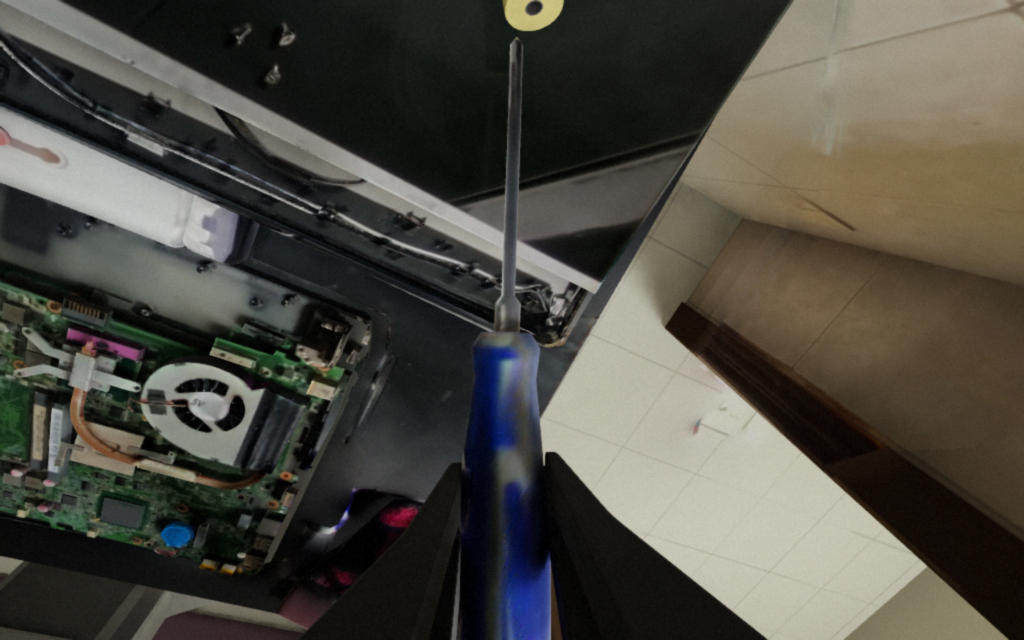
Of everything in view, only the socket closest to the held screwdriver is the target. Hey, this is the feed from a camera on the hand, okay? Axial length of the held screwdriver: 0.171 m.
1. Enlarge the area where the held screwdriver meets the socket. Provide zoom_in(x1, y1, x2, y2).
zoom_in(410, 0, 600, 190)
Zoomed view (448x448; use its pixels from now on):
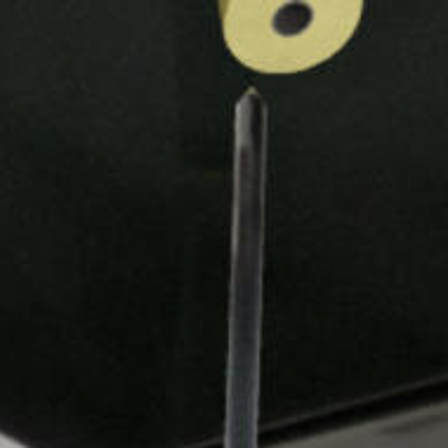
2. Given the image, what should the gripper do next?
Swing the held screwdriver's rear end 9° right and 3° away from the camera, pivoting on its leading end. Move the held screwdriver 0.0062 m right and 0.0042 m away from the camera. Then guide it straight in.
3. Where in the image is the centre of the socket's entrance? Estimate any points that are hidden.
(292, 19)
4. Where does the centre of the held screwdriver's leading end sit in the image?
(251, 86)
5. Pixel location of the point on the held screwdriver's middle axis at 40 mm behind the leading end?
(244, 401)
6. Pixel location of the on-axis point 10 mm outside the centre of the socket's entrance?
(303, 94)
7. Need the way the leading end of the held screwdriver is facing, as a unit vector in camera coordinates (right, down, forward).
[0.02, -1.00, 0.09]
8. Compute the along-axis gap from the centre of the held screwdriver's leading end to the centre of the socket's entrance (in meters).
0.0106 m
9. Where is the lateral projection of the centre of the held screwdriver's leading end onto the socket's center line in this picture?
(304, 98)
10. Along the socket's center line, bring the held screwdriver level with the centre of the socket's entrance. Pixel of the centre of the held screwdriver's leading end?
(239, 4)
